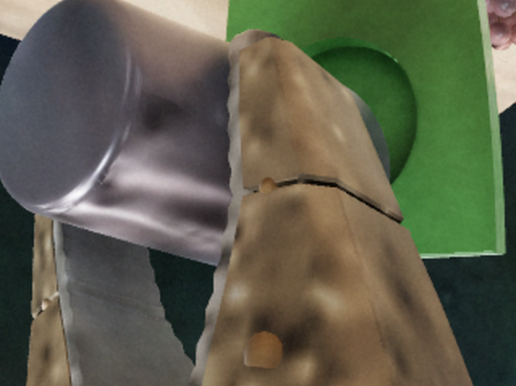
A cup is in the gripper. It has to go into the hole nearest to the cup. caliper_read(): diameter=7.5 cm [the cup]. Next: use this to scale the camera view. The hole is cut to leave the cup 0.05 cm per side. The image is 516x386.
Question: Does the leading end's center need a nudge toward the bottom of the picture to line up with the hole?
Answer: no

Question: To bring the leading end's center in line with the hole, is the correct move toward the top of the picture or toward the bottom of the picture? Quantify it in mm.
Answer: 24.0 mm up

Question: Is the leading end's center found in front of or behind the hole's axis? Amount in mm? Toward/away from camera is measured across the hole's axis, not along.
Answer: 10.0 mm in front

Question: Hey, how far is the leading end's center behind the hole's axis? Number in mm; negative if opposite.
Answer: -10.0

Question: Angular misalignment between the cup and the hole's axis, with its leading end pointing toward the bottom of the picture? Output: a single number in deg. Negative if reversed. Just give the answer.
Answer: 0

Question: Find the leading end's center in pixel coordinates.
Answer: (289, 177)

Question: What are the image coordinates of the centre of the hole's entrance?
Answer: (327, 124)

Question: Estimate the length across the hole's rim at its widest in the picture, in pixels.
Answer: 185

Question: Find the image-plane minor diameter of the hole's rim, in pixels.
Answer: 161

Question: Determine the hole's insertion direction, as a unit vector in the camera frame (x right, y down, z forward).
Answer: [0.53, 0.33, 0.78]

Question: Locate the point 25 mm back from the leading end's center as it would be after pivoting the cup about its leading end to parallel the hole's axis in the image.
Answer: (250, 164)

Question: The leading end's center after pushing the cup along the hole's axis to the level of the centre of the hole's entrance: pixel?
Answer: (323, 187)
